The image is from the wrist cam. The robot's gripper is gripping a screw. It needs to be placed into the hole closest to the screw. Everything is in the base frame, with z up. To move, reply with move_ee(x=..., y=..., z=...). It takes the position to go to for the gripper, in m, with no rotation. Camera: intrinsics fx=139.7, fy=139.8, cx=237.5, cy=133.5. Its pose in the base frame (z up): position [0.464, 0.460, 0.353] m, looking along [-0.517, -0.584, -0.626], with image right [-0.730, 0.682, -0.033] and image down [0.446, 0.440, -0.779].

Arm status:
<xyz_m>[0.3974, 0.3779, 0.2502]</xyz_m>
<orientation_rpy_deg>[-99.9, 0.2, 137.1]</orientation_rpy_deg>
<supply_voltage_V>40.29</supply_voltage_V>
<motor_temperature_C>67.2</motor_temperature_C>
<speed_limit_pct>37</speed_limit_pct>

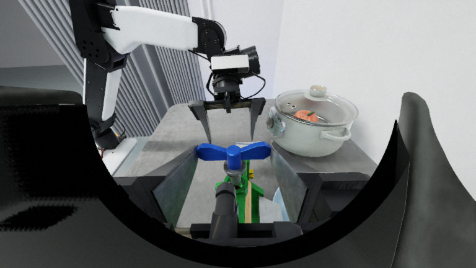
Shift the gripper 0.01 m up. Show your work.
Now at [0.3974, 0.3779, 0.2502]
Move by [0.0000, 0.0000, 0.0100]
x: 0.3974 + 0.0000 = 0.3974
y: 0.3779 + 0.0000 = 0.3779
z: 0.2502 + 0.0100 = 0.2602
Answer: move_ee(x=0.3974, y=0.3779, z=0.2602)
